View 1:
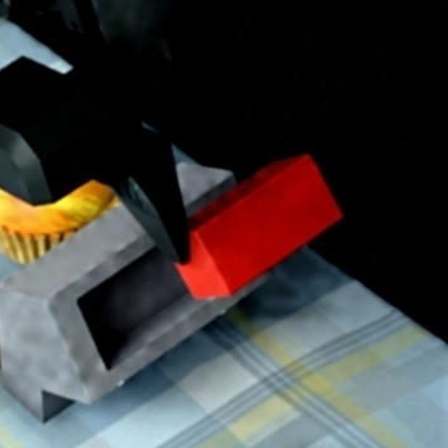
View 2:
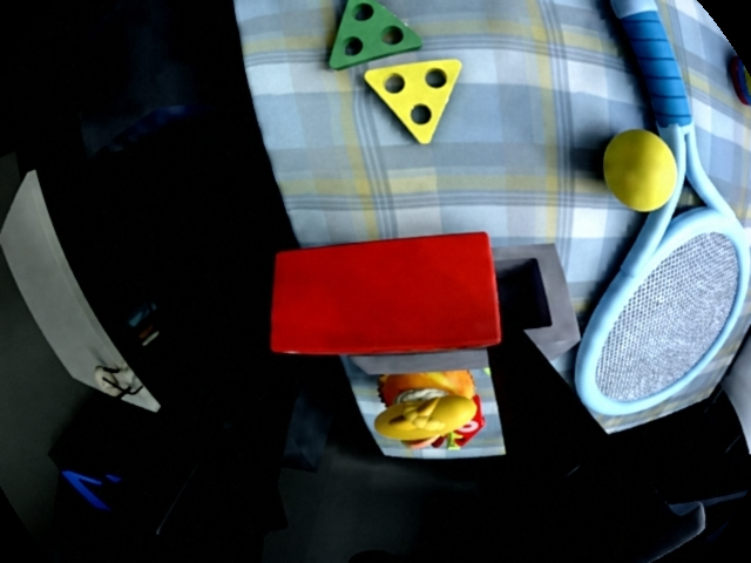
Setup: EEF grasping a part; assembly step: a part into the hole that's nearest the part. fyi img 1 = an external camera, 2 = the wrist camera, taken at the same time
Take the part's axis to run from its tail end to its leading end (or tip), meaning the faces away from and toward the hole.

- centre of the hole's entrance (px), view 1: [153, 294]
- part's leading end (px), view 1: [234, 229]
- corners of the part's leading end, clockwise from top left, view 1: [159, 236], [273, 160], [308, 222], [194, 300]
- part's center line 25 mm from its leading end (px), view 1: [265, 225]
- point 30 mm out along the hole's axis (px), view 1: [196, 304]
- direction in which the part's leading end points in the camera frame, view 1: [-0.40, 0.03, 0.92]
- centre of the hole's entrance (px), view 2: [475, 296]
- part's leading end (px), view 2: [392, 311]
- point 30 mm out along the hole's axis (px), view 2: [481, 258]
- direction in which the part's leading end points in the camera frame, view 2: [0.20, 0.26, 0.95]
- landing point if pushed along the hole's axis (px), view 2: [402, 333]
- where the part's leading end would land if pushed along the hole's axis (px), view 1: [199, 222]
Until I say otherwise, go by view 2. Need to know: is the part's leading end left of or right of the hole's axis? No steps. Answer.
left
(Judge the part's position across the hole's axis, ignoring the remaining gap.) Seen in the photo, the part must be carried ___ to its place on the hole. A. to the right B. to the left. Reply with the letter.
A
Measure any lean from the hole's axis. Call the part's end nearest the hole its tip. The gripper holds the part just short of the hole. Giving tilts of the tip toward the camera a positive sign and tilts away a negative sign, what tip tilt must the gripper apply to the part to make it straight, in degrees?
+13.6°
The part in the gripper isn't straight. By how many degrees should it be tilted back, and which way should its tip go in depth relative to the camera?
13.6°, tip toward the camera
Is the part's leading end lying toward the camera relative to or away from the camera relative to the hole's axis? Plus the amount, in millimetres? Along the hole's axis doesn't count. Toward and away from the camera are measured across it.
toward, 14.0 mm
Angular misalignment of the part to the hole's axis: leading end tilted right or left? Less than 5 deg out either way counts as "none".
none
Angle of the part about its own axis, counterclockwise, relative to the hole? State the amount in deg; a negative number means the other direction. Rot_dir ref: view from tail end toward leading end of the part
0.2
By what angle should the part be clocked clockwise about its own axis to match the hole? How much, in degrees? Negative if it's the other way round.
0.2
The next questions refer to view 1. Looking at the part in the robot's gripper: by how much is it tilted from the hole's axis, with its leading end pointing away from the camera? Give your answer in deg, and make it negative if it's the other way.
10.2
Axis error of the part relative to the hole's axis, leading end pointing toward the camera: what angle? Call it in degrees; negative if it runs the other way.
-10.2
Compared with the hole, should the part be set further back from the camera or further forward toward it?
Further forward
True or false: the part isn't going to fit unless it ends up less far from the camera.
True
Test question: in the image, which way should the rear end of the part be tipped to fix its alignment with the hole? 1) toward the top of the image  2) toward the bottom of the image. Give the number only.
2
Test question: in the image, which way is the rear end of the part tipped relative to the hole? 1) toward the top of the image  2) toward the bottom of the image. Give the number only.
1
